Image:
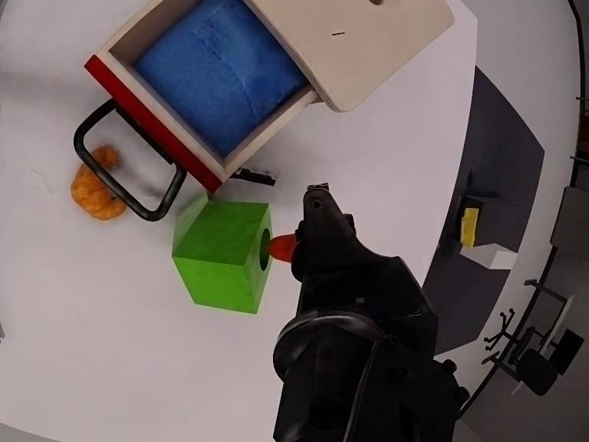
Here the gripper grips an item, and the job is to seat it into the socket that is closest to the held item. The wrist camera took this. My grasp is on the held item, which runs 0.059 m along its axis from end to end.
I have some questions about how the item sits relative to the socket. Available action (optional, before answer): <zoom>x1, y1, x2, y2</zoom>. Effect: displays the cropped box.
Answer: <zoom>210, 170, 320, 280</zoom>
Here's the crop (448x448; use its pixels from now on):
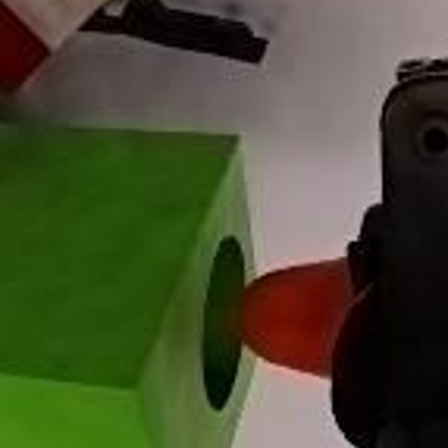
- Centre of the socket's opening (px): (224, 323)
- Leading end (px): (233, 313)
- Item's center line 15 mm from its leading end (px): (322, 319)
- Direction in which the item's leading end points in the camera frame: [-0.99, -0.06, 0.12]
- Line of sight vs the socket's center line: 75.8°
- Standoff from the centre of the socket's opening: 4.4 mm
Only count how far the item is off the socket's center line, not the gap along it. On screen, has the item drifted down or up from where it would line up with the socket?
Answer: Up
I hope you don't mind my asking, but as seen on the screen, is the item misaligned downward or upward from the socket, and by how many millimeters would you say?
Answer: Upward, 1.9 mm
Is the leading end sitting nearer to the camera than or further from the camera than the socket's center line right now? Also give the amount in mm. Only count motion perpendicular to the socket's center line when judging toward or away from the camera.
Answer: Hard to tell from this view: probably between 20.0 mm nearer and 10.0 mm nearer. A closer look or another angle would help.
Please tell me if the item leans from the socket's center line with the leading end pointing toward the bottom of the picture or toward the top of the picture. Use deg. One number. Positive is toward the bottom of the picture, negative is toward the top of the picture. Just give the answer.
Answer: 0.7
